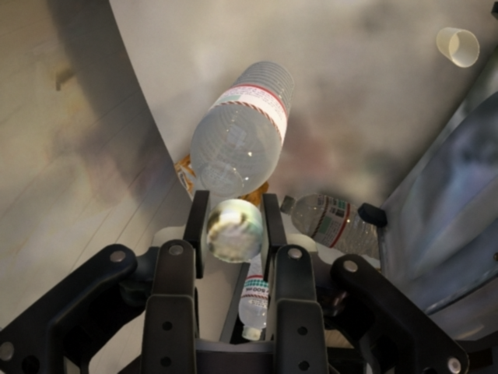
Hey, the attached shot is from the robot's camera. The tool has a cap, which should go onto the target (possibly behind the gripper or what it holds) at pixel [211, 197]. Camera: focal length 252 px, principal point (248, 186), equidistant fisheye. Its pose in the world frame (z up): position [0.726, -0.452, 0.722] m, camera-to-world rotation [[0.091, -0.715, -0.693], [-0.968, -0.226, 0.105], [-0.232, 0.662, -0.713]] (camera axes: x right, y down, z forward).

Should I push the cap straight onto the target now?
No. Tilt the cap's rear end 7 degrees left and 23 degrees away from the camera, pivoting on its leading end. Shift the cap 16.9 mm left and 11.9 mm away from the camera. Then push it straight on.
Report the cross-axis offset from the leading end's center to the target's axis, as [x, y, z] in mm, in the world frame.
[-7.5, 19.2, 0.0]
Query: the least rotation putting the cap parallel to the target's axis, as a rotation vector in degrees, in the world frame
[-13, -20, 0]
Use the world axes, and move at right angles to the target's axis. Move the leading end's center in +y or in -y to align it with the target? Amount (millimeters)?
+y, 19.2 mm
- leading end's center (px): (235, 224)
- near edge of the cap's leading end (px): (244, 200)
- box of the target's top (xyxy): [191, 180, 231, 211]
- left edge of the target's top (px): (192, 188)
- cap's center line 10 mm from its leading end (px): (234, 236)
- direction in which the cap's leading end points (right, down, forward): [-0.03, -0.40, 0.91]
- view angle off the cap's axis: 32 degrees
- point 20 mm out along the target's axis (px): (198, 223)
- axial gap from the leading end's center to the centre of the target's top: 19.9 mm
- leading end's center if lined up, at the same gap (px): (198, 223)
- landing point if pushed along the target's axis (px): (245, 195)
